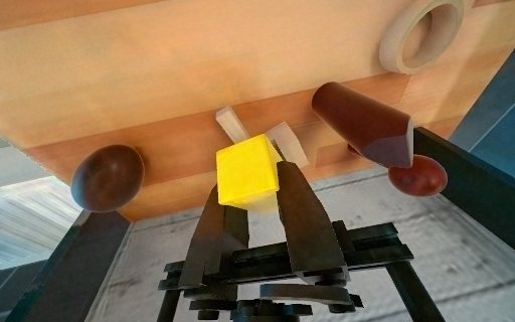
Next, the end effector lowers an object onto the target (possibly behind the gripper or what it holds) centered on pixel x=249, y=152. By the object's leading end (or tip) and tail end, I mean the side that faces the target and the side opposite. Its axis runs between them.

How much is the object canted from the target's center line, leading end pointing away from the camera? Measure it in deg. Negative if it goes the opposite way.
-23
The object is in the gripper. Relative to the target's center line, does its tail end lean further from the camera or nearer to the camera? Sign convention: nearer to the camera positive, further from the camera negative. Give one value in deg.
-23
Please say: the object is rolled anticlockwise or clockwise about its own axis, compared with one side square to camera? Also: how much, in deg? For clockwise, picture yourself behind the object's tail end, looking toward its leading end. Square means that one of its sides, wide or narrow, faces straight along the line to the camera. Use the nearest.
Anticlockwise, 18°
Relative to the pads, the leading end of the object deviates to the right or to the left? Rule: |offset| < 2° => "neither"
neither
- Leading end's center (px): [259, 162]
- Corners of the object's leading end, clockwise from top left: [215, 151], [264, 132], [290, 169], [257, 179]
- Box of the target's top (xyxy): [215, 110, 274, 181]
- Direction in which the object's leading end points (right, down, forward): [-0.15, -0.88, 0.45]
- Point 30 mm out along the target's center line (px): [256, 181]
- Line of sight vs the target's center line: 37°
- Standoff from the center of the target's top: 13.5 mm
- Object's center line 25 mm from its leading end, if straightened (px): [267, 190]
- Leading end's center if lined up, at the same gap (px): [252, 164]
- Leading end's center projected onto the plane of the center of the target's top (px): [256, 150]
